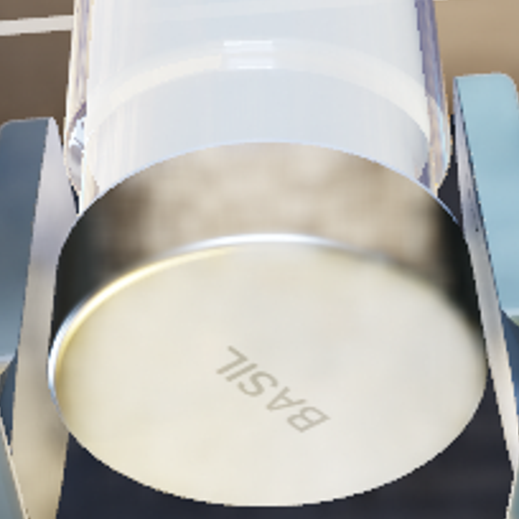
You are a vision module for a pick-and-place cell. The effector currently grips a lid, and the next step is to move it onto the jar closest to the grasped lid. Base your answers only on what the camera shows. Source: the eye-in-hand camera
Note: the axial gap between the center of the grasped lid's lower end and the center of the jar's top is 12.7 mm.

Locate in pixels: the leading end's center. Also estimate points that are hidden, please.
(263, 281)
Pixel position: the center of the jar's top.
(257, 174)
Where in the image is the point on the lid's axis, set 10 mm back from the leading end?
(266, 358)
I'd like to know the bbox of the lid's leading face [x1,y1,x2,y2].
[56, 135, 470, 405]
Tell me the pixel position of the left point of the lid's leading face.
(57, 286)
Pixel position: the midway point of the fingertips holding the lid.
(259, 150)
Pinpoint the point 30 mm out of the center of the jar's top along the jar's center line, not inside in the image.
(263, 426)
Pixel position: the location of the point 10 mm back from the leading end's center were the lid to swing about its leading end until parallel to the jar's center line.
(265, 366)
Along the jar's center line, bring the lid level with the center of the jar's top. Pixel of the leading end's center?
(260, 183)
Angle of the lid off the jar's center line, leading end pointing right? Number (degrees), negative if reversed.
-0.5
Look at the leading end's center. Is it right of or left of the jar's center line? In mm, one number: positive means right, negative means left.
0.4
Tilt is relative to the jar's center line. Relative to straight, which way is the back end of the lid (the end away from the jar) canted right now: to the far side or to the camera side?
Camera side
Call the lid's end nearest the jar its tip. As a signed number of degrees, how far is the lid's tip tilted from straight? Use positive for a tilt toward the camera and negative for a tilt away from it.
-9.4°
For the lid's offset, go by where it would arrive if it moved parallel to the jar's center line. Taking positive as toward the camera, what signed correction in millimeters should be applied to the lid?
+1.8 mm
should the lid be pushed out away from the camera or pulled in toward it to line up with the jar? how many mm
pulled in toward the camera, 1.8 mm
